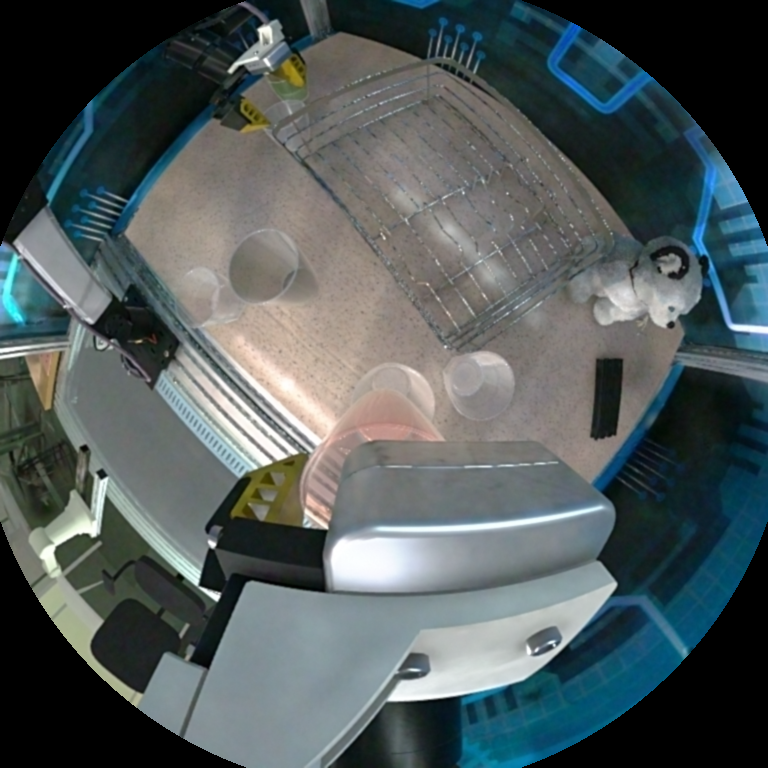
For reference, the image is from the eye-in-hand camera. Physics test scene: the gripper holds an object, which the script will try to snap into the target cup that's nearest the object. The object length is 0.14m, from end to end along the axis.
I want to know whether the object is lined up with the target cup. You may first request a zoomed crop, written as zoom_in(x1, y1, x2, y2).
zoom_in(290, 340, 440, 490)
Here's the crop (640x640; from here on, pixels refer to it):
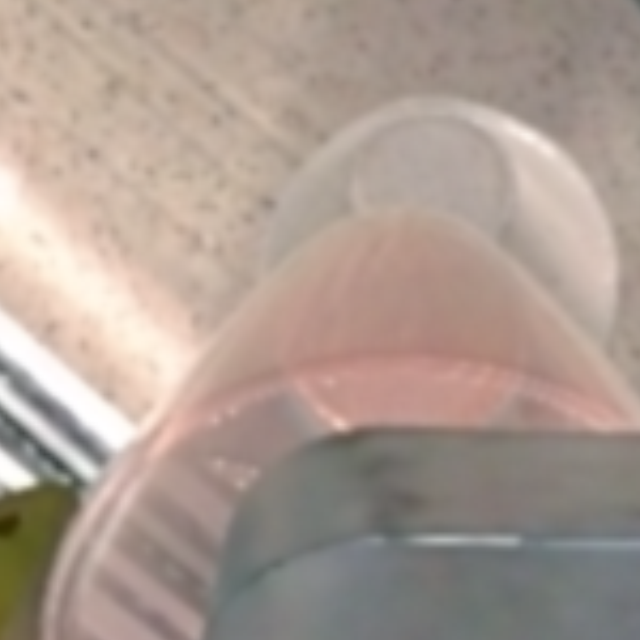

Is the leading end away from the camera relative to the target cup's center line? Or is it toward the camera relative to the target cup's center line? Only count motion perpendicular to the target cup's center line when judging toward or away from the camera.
Away

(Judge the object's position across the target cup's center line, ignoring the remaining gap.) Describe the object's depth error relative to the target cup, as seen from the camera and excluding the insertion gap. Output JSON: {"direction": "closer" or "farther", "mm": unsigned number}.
{"direction": "farther", "mm": 8.5}

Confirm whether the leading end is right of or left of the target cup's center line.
Left

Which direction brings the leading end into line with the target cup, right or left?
Right
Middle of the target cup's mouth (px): (439, 285)
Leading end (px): (400, 333)
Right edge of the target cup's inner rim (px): (610, 283)
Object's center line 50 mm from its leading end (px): (399, 415)
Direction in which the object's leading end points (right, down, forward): [0.00, -0.18, 0.98]
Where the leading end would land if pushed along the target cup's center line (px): (400, 321)
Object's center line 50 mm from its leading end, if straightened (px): (396, 411)
